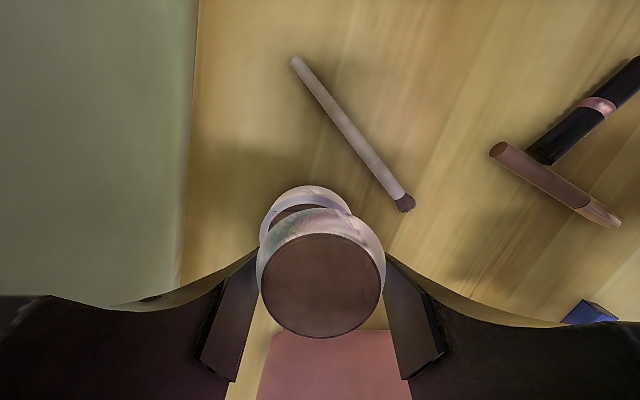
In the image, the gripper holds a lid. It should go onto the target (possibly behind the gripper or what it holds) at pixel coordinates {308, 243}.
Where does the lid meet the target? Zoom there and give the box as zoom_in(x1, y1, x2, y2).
zoom_in(220, 140, 430, 350)
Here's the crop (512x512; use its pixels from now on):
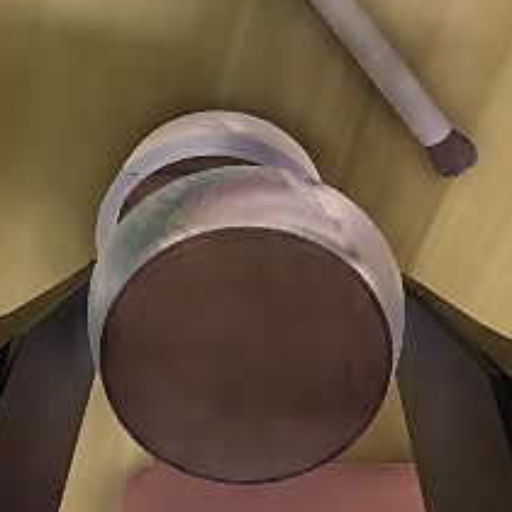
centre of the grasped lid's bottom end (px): [245, 317]
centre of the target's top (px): [215, 252]
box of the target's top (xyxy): [104, 149, 325, 341]
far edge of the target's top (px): [210, 342]
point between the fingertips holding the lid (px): [246, 265]
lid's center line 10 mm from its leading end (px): [245, 342]
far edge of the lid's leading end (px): [235, 450]
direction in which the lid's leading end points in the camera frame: [0.00, -0.23, 0.97]
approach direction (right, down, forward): [0.01, -0.35, 0.94]
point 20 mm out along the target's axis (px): [211, 291]
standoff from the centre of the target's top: 0.0373 m
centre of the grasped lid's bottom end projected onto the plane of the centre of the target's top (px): [246, 237]
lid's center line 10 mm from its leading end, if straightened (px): [245, 347]
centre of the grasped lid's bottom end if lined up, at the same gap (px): [206, 335]
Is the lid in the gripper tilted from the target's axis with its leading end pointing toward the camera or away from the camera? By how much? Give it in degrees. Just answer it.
7 deg away
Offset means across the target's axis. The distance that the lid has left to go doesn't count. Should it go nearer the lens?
No
